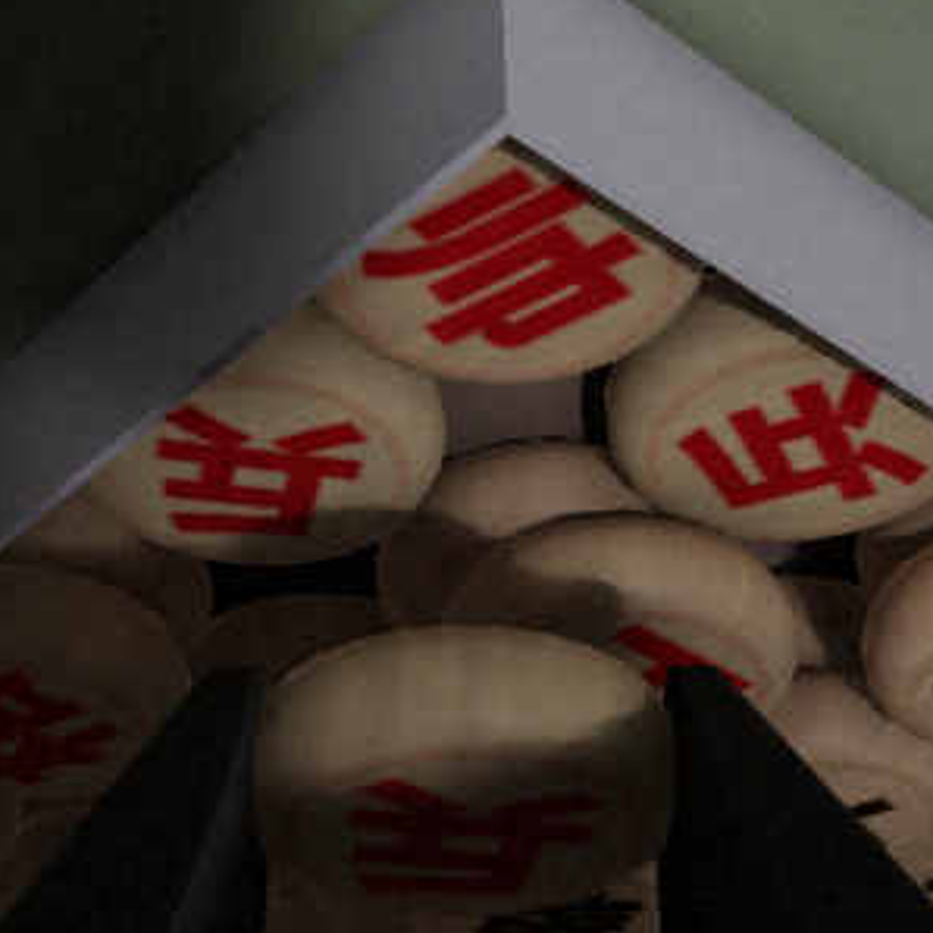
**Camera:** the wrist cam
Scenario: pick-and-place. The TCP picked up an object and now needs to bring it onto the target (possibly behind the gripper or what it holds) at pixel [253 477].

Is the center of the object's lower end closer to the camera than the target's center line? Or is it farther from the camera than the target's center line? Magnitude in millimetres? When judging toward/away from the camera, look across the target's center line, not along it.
Closer, 4.4 mm
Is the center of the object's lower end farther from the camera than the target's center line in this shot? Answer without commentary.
No
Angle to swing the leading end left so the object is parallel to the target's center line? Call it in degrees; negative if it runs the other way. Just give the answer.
0
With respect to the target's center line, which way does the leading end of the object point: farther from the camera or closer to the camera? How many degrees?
0°
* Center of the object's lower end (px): (462, 718)
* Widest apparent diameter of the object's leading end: 411 px
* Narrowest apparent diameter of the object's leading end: 204 px
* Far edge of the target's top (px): (257, 576)
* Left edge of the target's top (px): (73, 472)
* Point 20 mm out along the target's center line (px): (234, 734)
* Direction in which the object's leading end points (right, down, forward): [-0.01, -0.75, 0.66]
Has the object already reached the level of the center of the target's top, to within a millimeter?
No
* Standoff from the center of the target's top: 21.0 mm
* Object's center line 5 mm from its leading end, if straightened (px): (463, 793)
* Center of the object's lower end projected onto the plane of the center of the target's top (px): (458, 444)
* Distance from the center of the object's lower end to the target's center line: 14.8 mm
